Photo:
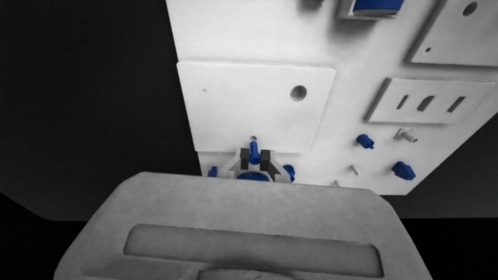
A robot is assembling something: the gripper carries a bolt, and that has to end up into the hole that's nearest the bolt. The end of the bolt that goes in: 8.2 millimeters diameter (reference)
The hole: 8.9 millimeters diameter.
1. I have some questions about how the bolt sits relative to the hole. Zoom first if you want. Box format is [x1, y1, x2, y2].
[200, 100, 300, 200]
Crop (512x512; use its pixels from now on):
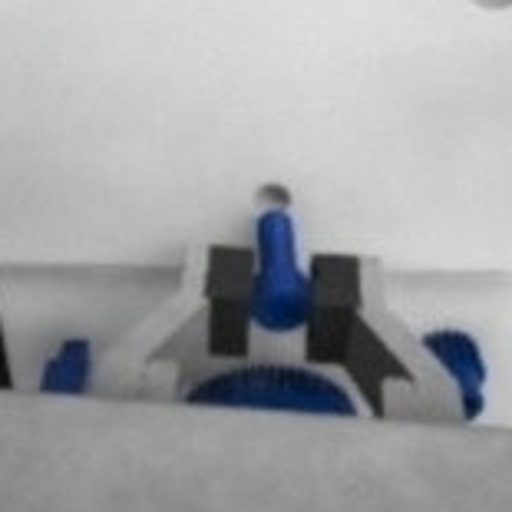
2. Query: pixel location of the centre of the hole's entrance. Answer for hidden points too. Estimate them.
(271, 200)
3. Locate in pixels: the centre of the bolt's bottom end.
(274, 223)
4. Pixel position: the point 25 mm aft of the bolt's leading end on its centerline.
(280, 302)
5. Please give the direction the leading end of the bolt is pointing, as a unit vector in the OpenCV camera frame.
[-0.02, -0.64, 0.77]
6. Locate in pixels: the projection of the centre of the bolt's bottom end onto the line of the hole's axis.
(273, 223)
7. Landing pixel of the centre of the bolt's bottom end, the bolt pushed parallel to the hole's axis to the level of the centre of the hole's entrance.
(273, 200)
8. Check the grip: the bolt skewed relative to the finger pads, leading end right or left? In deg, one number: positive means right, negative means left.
-5
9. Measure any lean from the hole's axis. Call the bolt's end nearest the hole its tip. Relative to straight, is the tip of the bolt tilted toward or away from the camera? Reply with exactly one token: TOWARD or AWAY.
TOWARD
